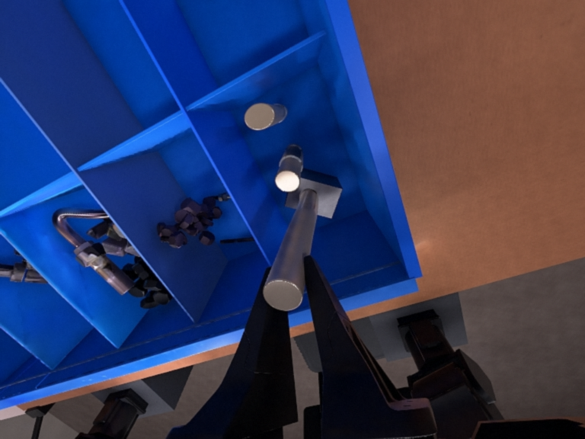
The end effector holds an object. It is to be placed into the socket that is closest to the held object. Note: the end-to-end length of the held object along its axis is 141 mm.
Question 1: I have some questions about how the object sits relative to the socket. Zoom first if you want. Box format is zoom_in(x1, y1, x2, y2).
zoom_in(250, 160, 350, 260)
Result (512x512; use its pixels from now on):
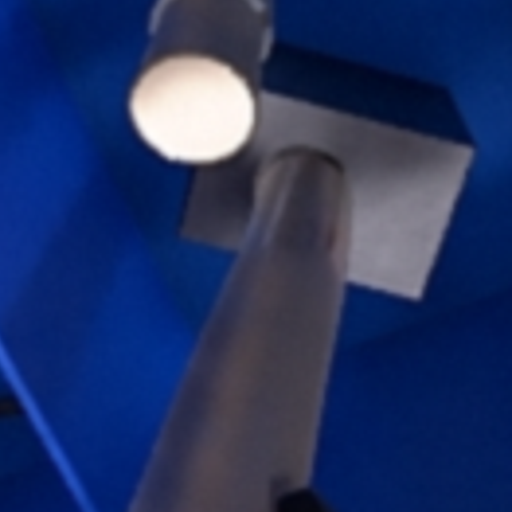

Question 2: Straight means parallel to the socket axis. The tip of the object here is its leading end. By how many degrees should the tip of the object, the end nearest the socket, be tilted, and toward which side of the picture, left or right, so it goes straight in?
6° to the left

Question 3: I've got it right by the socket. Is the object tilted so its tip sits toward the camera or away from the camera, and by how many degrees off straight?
Tip away from the camera, 2°

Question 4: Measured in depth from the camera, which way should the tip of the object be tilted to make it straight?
Toward the camera

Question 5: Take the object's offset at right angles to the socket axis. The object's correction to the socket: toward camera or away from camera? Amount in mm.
Away from camera, 4.3 mm.

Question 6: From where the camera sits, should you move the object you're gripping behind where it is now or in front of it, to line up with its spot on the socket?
Behind
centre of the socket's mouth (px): [301, 191]
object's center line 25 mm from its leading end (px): [294, 242]
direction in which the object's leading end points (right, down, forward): [0.15, -0.40, 0.91]
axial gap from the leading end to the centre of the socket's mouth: 15.8 mm
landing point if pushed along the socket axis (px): [304, 171]
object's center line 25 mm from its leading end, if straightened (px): [310, 245]
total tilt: 7 deg
